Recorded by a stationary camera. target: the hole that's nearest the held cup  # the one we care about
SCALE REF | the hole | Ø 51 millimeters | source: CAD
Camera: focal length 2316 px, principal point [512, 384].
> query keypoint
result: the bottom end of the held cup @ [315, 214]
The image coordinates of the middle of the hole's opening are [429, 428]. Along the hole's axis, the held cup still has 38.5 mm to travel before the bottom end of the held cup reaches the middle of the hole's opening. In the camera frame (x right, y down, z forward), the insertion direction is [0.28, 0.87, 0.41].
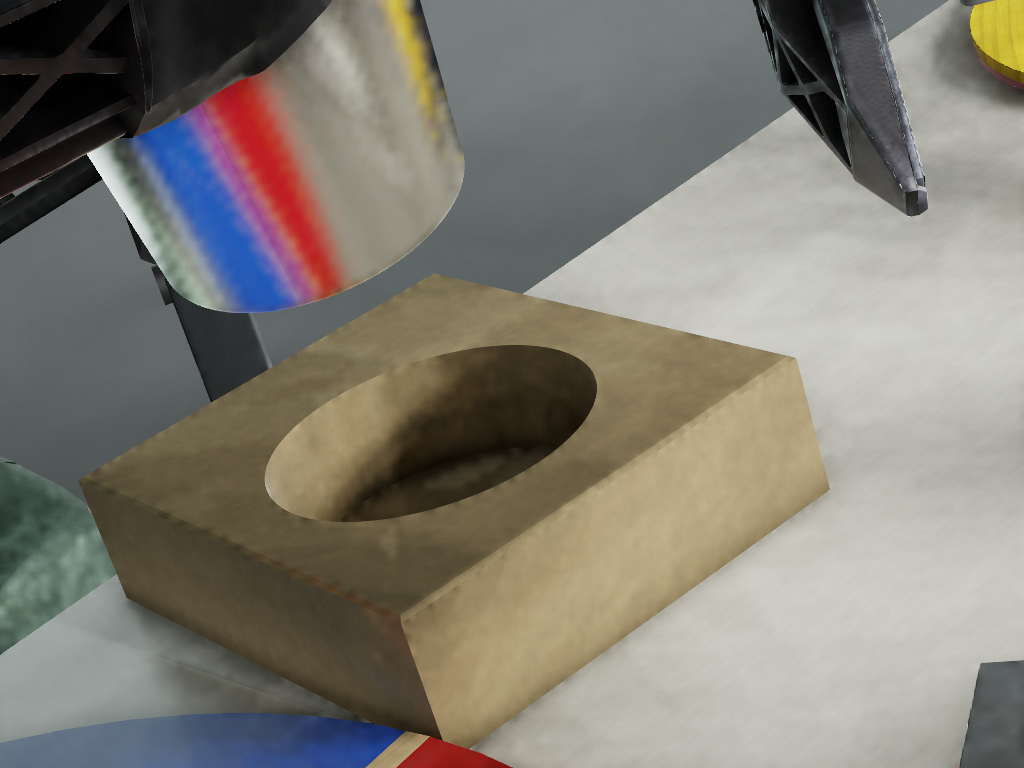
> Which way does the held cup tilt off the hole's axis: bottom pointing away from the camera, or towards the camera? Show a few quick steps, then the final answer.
If it were straight, the held cup would be seen about 71° from end-on
It's seen about 60° from end-on
Its top leans 71 - 60 = 11° towards the camera, so its bottom points away from the camera
Answer: Away
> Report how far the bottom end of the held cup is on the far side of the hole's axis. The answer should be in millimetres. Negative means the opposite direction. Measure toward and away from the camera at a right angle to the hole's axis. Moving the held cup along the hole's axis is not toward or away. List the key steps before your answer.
Bottom at [315, 214], hole at [429, 428]
Gap along the axis ≈ 38.5 mm
Pushed straight in, it lands at [397, 452]
Its miss has a component of 12.2 px towards the camera
Scale that way ≈ 2.88 px/mm
Offset = 12.2 / 2.88 = 4.2 mm
Answer: -4.2
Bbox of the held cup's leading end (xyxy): [166, 121, 467, 317]
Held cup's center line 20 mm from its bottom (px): [262, 96]
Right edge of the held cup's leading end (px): [463, 153]
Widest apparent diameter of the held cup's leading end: 321 px
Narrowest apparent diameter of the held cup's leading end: 162 px
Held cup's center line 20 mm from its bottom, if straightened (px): [269, 81]
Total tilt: 12 deg
